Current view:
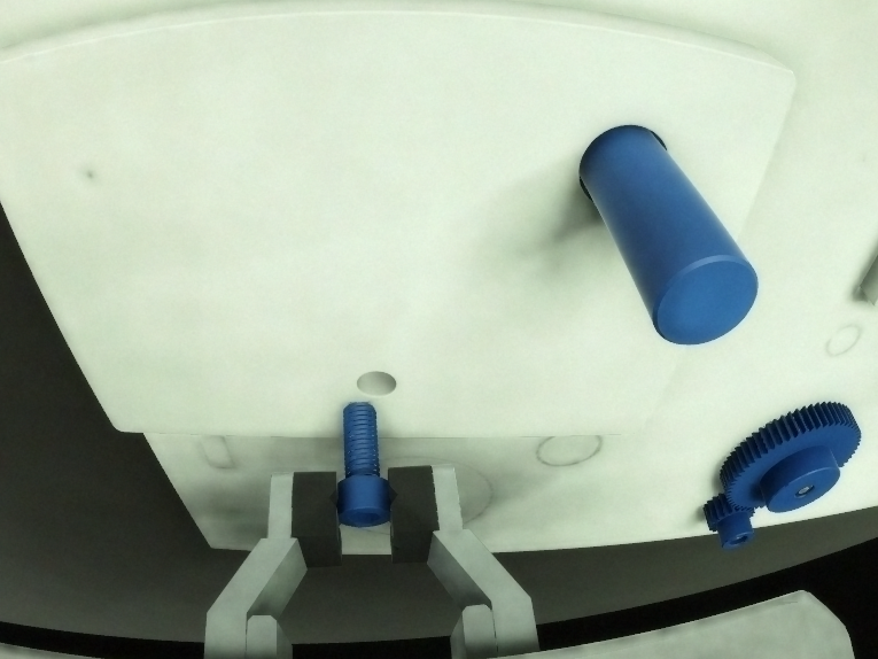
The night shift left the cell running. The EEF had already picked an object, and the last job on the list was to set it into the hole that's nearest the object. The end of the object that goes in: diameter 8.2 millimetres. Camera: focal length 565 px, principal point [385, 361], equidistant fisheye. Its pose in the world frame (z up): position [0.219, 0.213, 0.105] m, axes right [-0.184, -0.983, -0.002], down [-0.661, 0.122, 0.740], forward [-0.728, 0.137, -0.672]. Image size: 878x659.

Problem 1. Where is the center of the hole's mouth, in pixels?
[376, 385]
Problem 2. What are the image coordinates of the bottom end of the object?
[359, 410]
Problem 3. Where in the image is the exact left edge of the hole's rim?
[357, 384]
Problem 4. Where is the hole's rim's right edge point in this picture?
[395, 385]
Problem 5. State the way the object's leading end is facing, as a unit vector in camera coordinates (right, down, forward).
[-0.07, -0.81, 0.59]
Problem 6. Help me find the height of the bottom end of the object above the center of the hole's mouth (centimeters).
0.11
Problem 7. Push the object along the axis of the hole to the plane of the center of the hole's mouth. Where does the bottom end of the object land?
[359, 407]
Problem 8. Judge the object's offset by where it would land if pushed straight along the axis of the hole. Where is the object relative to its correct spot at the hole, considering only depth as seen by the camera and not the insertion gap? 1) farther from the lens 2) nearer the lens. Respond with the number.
1
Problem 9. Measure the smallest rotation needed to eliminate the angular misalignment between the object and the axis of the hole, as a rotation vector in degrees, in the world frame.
[-3, 7, 0]
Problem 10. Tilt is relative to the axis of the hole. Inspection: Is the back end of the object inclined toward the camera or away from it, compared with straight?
The back end is inclined 6° away from the camera.
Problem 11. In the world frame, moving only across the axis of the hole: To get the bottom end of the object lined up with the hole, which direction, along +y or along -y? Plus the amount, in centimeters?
0.57 cm -y
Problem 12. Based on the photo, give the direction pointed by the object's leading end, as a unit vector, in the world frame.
[0.12, 0.05, -0.99]
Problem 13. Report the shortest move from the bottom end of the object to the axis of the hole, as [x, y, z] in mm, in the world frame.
[7.6, -5.7, 0.0]
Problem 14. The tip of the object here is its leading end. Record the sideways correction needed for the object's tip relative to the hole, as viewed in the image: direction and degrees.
Right, 4°
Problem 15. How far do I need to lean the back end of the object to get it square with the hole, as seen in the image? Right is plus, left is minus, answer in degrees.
-4°
